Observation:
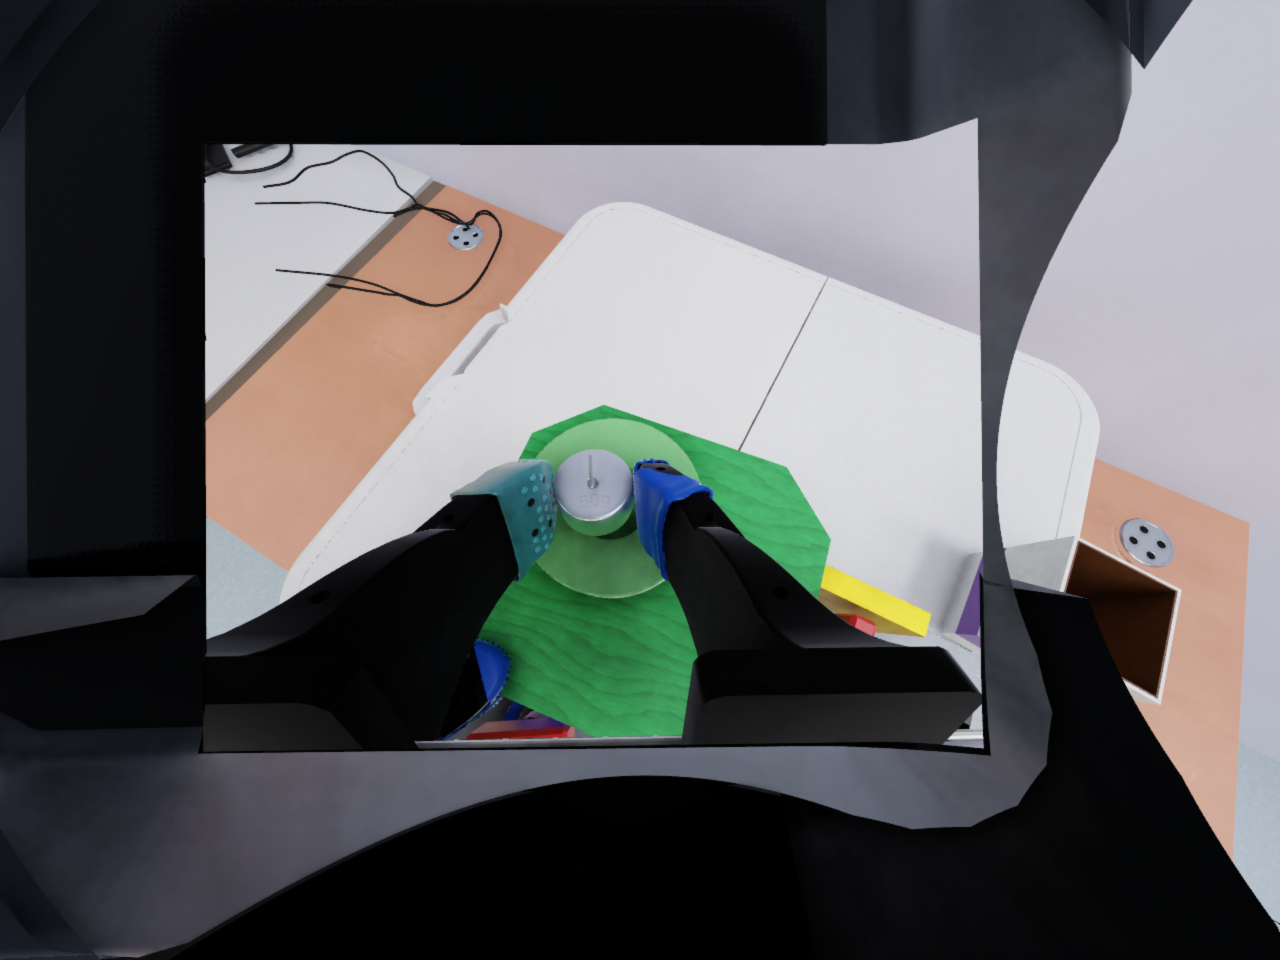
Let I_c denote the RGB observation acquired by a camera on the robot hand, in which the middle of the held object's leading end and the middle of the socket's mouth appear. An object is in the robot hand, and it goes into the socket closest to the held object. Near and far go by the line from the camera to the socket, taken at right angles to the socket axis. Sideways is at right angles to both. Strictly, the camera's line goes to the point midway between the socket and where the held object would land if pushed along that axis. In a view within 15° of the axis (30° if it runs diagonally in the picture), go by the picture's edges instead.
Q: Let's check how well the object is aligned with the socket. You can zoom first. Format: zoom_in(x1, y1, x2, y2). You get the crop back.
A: zoom_in(530, 400, 700, 570)
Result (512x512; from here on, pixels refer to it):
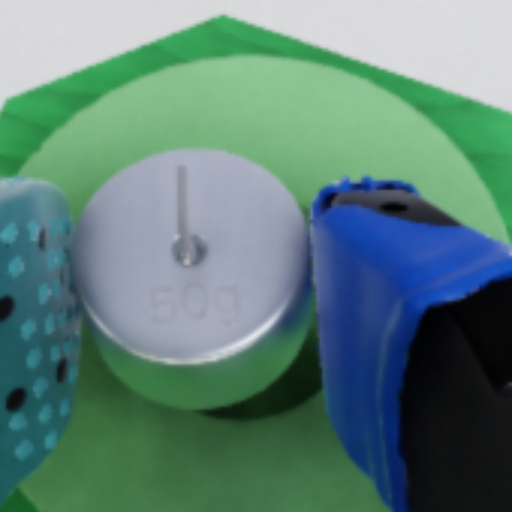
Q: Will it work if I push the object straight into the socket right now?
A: No. Tilt the object's upper end 3° left and 7° toward the camera, pivoting on its bottom. Shift the object 4.6 mm right and 2.0 mm away from the camera. Then push it straight in.
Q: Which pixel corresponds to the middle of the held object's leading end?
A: [202, 307]
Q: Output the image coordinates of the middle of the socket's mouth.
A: [243, 301]
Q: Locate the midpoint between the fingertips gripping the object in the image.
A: [198, 231]
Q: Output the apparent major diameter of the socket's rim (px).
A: 239
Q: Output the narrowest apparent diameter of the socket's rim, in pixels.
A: 227
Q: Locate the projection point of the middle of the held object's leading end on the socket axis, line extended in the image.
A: [235, 277]
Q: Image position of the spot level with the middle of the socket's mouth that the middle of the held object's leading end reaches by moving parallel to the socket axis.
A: [212, 330]
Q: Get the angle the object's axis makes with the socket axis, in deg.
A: 8
